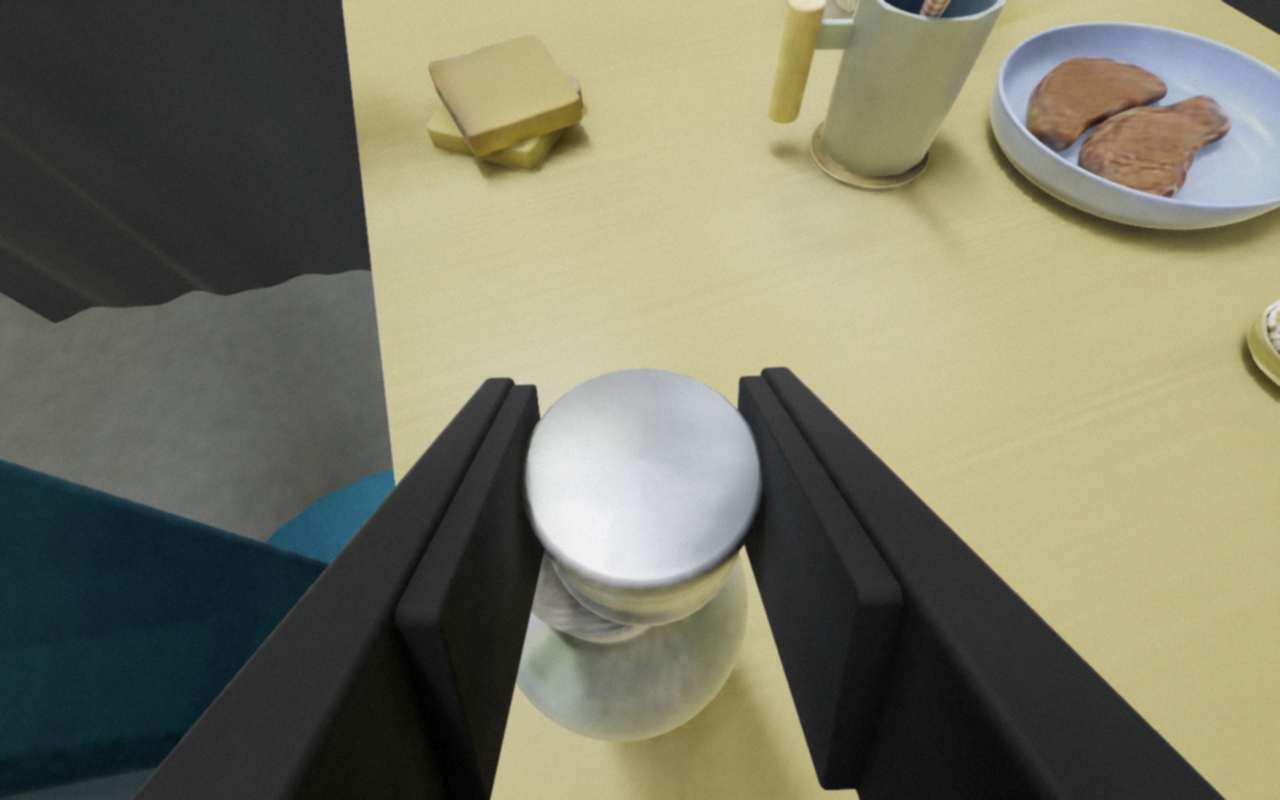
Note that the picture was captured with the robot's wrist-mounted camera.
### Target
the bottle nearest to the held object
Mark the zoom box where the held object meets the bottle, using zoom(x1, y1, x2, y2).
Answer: zoom(270, 280, 790, 800)
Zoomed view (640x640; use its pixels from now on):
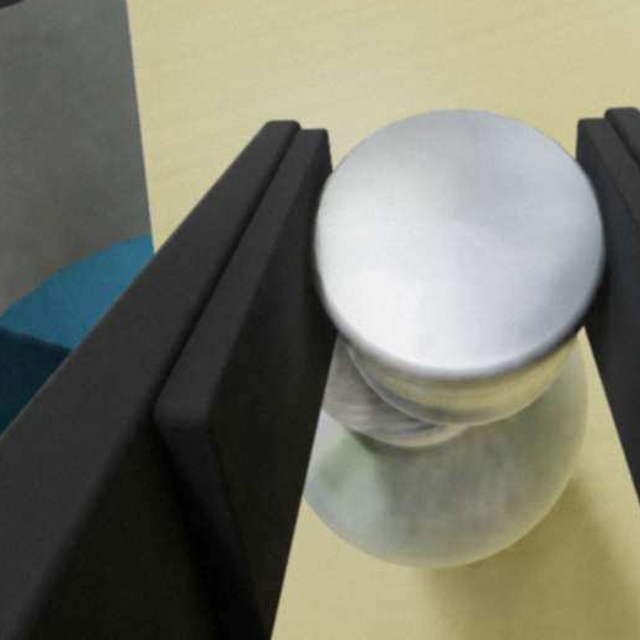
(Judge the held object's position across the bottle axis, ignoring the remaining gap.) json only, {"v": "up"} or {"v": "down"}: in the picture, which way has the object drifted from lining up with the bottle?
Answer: {"v": "up"}
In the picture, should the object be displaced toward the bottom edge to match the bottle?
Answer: Yes
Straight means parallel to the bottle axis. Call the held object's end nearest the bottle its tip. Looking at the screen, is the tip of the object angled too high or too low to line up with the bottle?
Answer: Too low
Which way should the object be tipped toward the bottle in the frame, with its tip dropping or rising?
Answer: rising
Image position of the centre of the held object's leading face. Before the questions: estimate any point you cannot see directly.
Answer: [459, 303]
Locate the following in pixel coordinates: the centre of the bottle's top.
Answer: [399, 321]
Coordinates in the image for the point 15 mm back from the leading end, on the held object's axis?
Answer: [458, 253]
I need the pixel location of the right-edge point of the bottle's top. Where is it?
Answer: [507, 320]
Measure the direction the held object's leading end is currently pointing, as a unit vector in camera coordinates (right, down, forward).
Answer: [0.02, 0.55, 0.83]
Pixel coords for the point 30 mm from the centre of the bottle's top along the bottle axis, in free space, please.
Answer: [358, 243]
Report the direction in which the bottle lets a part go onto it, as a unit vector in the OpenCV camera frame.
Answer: [0.04, 0.46, 0.89]
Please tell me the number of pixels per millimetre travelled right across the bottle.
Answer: 7.9
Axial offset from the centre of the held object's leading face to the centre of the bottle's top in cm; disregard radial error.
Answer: Hard to tell from nearly end-on: probably 0.00 to 0.80 cm. A look from the side would settle it.
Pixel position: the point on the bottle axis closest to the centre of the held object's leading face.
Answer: [397, 317]
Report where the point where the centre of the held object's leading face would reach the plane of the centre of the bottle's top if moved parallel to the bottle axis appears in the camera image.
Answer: [460, 307]
